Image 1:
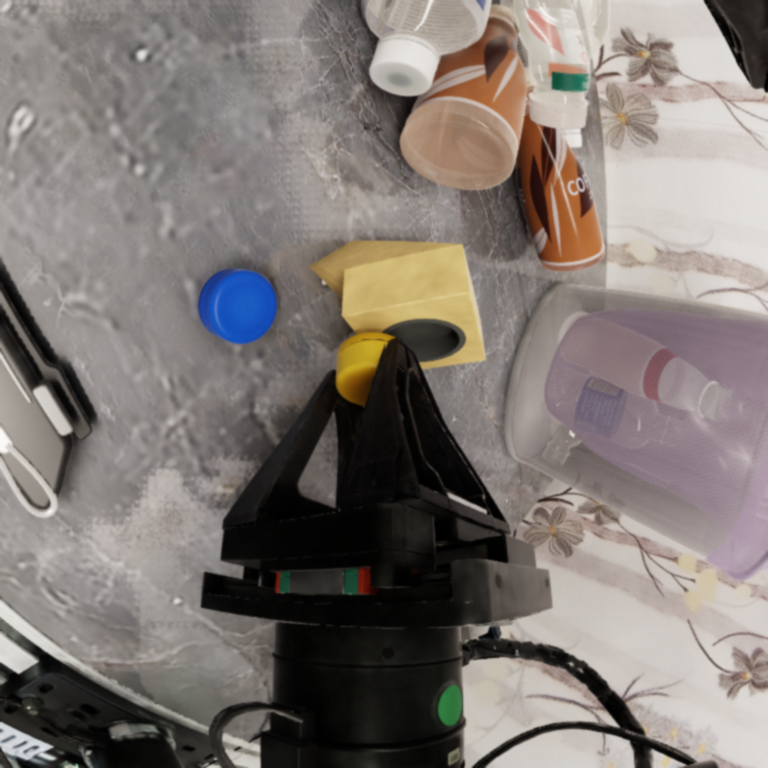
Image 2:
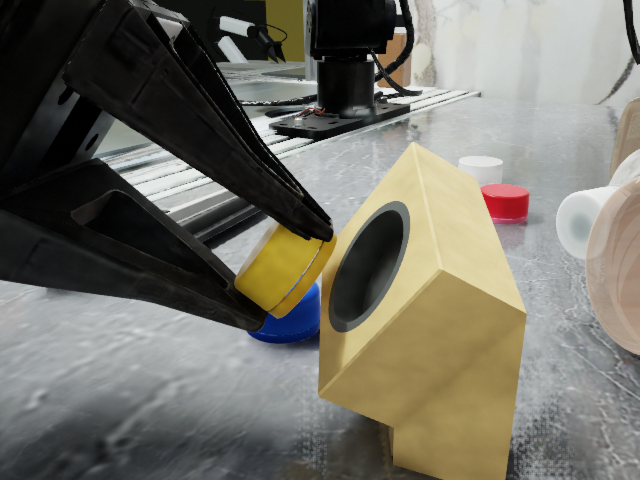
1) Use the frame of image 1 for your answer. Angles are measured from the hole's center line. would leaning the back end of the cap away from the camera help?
yes
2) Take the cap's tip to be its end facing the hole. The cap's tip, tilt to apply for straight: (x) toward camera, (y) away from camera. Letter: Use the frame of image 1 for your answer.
x
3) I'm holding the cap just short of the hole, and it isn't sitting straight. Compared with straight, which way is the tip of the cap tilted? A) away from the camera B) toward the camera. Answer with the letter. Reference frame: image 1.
A
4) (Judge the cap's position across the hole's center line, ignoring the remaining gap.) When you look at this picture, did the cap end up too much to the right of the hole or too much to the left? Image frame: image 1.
left
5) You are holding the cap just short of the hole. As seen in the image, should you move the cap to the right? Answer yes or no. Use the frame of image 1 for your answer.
Yes
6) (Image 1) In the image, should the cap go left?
No
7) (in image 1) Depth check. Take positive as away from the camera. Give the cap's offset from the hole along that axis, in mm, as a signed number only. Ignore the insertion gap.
-3.4
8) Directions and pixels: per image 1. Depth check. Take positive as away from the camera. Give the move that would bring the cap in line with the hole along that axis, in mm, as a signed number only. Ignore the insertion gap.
+3.4
